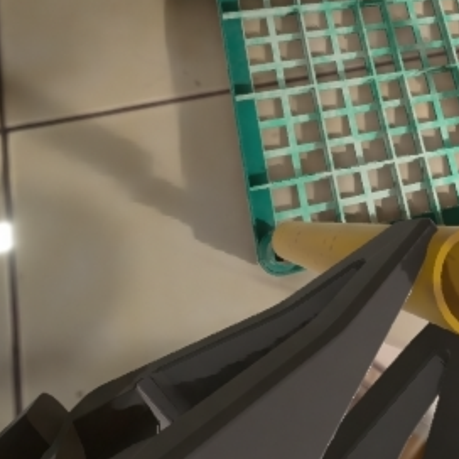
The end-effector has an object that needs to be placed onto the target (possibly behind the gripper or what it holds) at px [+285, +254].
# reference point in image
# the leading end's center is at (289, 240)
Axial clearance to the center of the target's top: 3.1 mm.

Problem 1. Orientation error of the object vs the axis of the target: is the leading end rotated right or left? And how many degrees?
4.1° left

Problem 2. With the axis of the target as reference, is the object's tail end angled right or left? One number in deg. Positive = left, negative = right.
-4.1

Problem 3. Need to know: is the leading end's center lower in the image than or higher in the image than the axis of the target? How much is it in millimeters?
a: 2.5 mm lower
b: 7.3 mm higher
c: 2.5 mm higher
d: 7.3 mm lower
b

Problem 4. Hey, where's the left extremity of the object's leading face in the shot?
(271, 240)

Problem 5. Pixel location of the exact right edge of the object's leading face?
(307, 239)

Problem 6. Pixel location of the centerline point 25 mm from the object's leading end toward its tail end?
(299, 242)

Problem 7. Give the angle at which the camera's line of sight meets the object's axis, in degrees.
11.8

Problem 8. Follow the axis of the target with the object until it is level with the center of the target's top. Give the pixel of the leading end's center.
(288, 239)

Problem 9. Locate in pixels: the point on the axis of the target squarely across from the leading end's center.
(285, 254)
